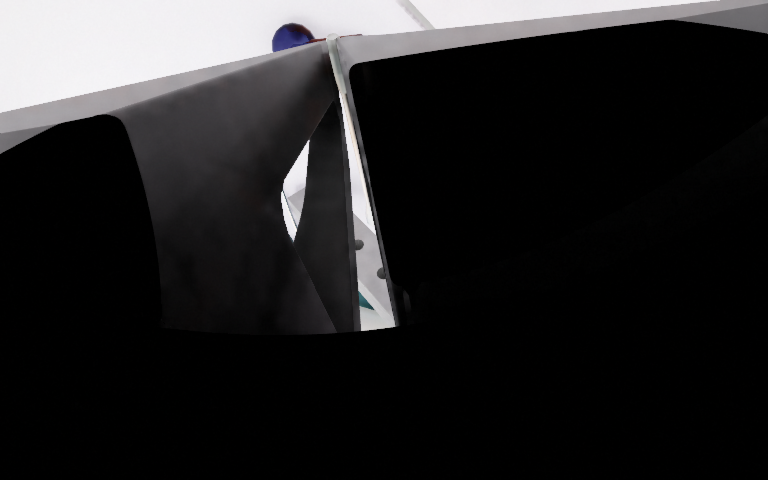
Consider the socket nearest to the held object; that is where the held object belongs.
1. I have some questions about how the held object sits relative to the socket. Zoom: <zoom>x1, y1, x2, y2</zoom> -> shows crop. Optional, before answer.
<zoom>310, 160, 490, 340</zoom>
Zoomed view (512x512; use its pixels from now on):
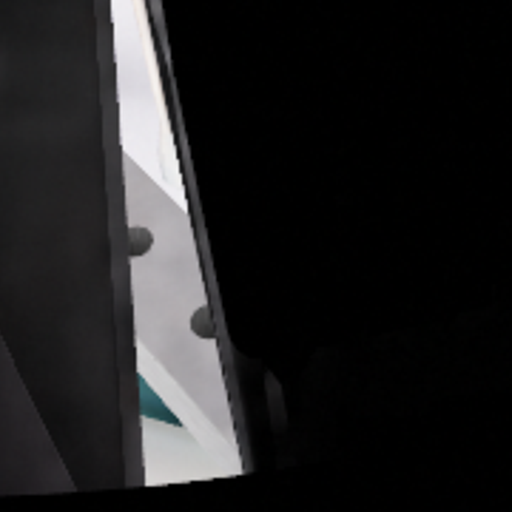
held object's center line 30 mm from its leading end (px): [149, 36]
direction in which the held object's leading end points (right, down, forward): [0.09, 0.48, 0.87]
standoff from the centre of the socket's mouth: 31 mm
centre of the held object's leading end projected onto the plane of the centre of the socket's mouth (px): [206, 307]
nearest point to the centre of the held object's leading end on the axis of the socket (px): [184, 198]

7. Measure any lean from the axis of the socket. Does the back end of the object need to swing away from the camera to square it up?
Yes

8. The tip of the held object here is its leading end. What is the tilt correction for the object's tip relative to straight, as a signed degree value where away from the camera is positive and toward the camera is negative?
-7°

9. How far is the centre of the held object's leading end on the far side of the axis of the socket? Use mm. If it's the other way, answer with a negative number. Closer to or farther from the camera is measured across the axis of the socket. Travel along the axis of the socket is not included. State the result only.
3

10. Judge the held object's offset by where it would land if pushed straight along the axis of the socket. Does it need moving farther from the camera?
No.
